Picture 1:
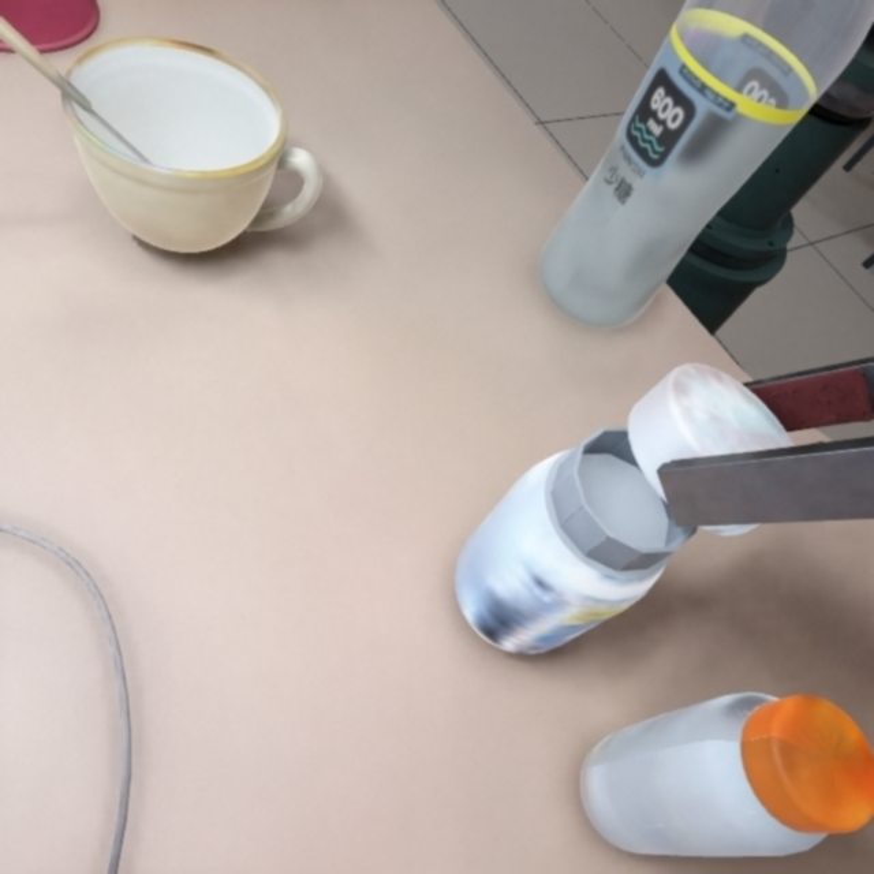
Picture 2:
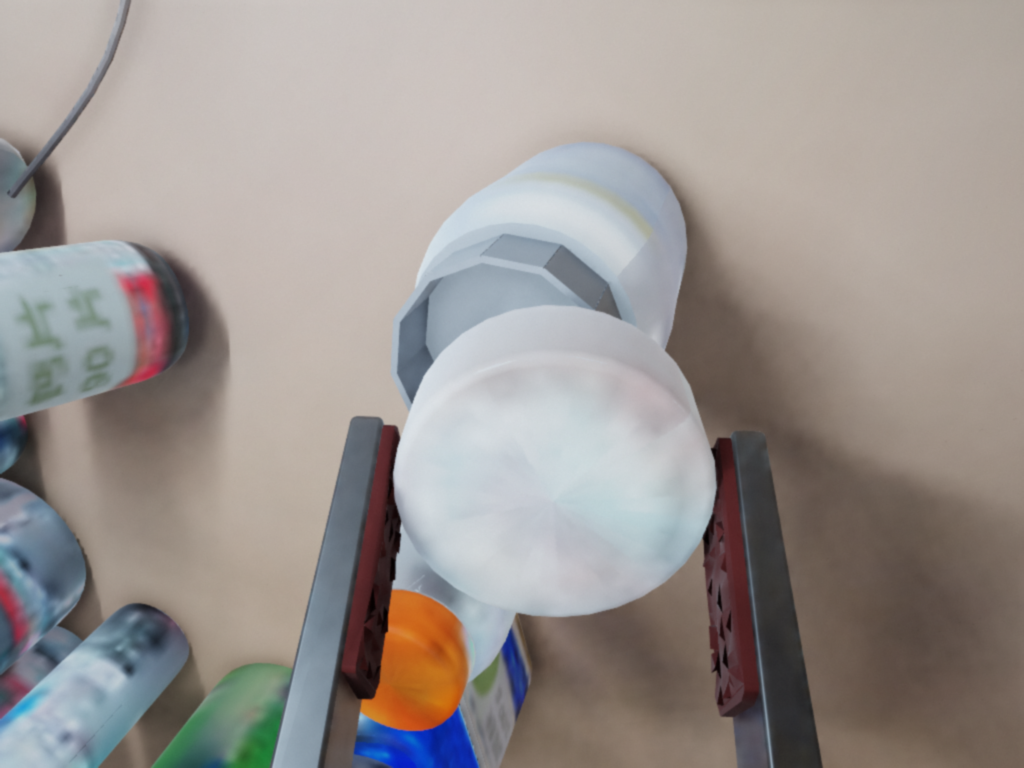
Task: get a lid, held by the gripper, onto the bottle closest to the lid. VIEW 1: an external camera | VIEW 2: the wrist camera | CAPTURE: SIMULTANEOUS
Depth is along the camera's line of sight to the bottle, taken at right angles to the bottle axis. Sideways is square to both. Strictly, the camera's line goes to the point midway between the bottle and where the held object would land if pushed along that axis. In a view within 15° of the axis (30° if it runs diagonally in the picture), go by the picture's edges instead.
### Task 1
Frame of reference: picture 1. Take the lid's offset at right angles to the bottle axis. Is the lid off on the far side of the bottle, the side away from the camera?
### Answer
Yes
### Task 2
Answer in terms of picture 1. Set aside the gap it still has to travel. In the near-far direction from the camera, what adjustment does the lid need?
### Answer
Move it nearer the camera.
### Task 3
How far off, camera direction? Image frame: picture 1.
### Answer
14 mm too far from the camera.
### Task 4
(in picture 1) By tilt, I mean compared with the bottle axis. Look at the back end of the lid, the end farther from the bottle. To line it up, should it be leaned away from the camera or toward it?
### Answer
Toward it
